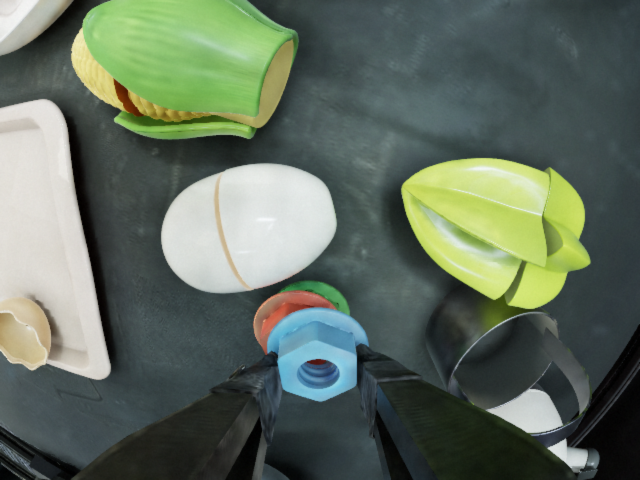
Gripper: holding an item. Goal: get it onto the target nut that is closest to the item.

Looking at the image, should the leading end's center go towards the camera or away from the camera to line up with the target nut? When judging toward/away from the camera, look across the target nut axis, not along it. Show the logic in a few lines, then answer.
Leading end at [317, 348], target nut at [297, 349]
Gap along the axis ≈ 2.6 mm
Pushed straight on, it lands at [317, 343]
Its miss has a component of 6.2 px towards the camera
Scale that way ≈ 2.16 px/mm
Offset = 6.2 / 2.16 = 2.9 mm
Answer: Away
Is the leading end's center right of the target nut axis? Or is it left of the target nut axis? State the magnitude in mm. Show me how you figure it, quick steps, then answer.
Leading end at [317, 348], target nut at [297, 349]
Gap along the axis ≈ 2.6 mm
Pushed straight on, it lands at [317, 343]
Its miss has a component of 20.4 px right
Scale that way ≈ 2.86 px/mm
Offset = 20.4 / 2.86 = 7.1 mm
Answer: Right, 7.1 mm
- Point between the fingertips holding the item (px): [318, 358]
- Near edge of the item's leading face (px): [319, 305]
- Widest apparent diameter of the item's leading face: 101 px
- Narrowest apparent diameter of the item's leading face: 77 px
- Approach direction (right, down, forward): [-0.02, -0.35, 0.94]
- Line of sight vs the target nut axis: 40 deg
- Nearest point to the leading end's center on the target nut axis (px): [296, 354]
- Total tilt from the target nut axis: 1 deg
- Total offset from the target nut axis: 7.7 mm
